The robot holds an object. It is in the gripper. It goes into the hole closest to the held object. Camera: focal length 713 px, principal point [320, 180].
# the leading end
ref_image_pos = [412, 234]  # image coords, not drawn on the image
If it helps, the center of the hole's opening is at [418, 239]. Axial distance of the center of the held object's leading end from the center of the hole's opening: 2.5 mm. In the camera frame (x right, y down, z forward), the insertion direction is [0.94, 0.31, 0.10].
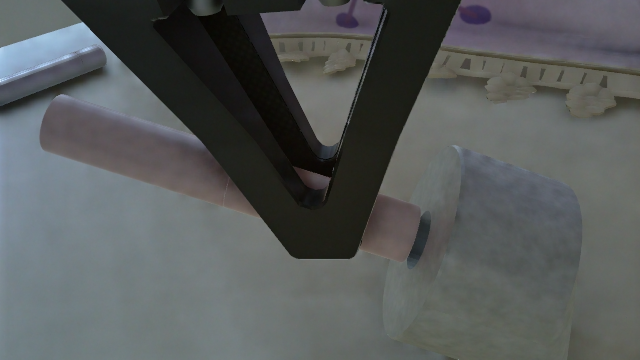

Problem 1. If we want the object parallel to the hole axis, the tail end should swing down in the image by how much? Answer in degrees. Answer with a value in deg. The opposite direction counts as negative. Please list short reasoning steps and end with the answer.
Leading end at [412, 234]
50 mm back along its center line: [196, 167]
If it were straight, that would be at [195, 163]
The difference has a component of 3.5 px down in the image
At about 4.58 px/mm, that's 3.5 / 4.58 = 0.8 mm
Its tail end leans asin(0.8 / 50) = 1° that way, so its leading end points up in the image
=> -1
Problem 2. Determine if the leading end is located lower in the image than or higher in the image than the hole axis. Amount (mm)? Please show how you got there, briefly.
Leading end at [412, 234], hole at [418, 239]
Gap along the axis ≈ 2.5 mm
Pushed straight in, it lands at [422, 238]
Its miss has a component of 2.8 px up in the image
Scale that way ≈ 4.46 px/mm
Offset = 2.8 / 4.46 = 0.6 mm
=> 0.6 mm higher
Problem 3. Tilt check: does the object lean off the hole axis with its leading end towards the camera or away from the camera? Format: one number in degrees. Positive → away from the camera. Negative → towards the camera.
-5
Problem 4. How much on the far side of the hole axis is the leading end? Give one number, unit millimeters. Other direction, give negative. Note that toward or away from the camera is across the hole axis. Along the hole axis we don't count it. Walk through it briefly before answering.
Leading end at [412, 234], hole at [418, 239]
Gap along the axis ≈ 2.5 mm
Pushed straight in, it lands at [422, 238]
Its miss has a component of 3.0 px towards the camera
Scale that way ≈ 1.15 px/mm
Offset = 3.0 / 1.15 = 2.6 mm
=> -2.6
